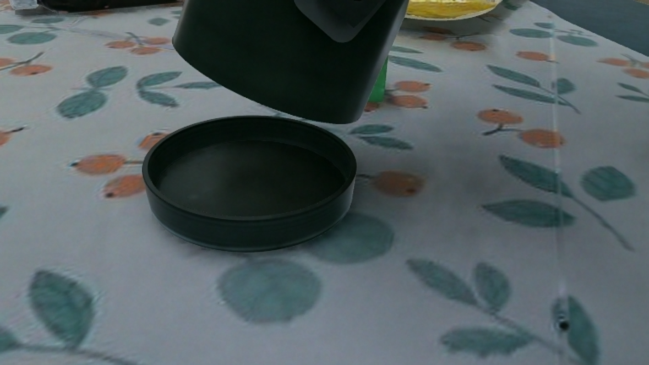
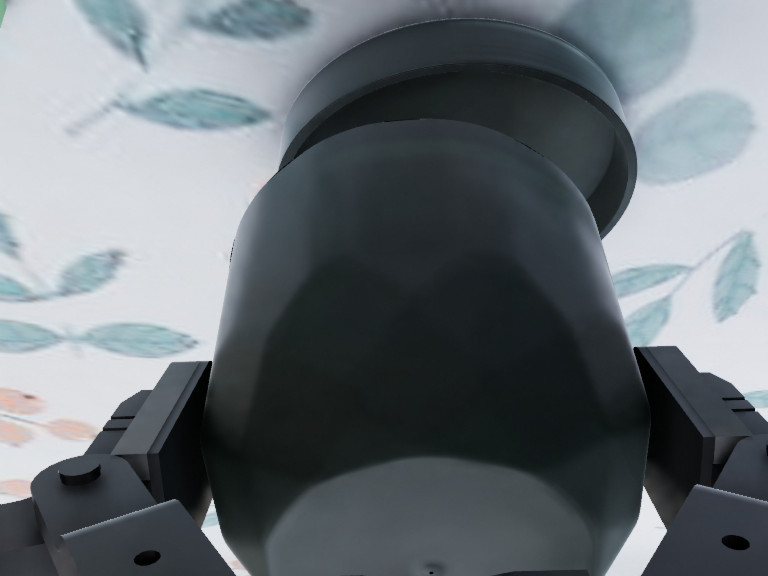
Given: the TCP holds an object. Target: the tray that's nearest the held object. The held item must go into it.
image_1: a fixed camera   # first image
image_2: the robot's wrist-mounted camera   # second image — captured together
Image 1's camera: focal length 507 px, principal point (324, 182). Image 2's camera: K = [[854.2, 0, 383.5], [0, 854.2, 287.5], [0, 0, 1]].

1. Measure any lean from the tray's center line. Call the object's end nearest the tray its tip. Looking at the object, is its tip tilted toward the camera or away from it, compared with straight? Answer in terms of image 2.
away

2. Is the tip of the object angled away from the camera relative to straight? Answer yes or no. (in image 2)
yes

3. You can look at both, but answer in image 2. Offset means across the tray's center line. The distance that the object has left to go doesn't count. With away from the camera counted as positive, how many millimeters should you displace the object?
9.7 mm

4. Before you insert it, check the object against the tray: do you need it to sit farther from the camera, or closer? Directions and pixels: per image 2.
Farther

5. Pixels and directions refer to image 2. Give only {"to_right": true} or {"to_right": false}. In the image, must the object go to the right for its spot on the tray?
{"to_right": true}

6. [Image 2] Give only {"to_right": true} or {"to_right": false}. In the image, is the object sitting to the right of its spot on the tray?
{"to_right": false}

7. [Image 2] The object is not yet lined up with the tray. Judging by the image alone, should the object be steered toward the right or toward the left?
Toward the right
